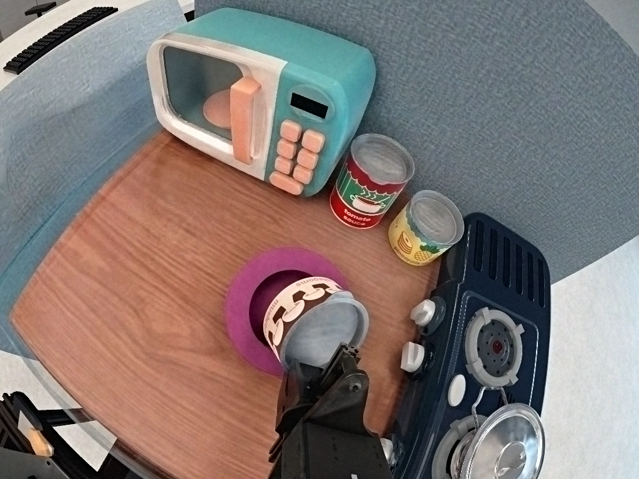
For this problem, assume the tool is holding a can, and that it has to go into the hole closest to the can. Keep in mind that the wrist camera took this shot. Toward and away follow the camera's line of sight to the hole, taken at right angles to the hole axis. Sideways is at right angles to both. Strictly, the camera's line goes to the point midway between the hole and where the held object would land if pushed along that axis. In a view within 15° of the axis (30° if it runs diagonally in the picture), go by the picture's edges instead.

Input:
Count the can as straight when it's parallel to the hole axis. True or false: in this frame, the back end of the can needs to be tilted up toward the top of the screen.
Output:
True
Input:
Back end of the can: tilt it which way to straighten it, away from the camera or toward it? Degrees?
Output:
Toward the camera, 23°
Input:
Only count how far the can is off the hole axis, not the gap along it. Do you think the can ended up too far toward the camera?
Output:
No
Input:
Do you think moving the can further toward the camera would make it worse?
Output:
No
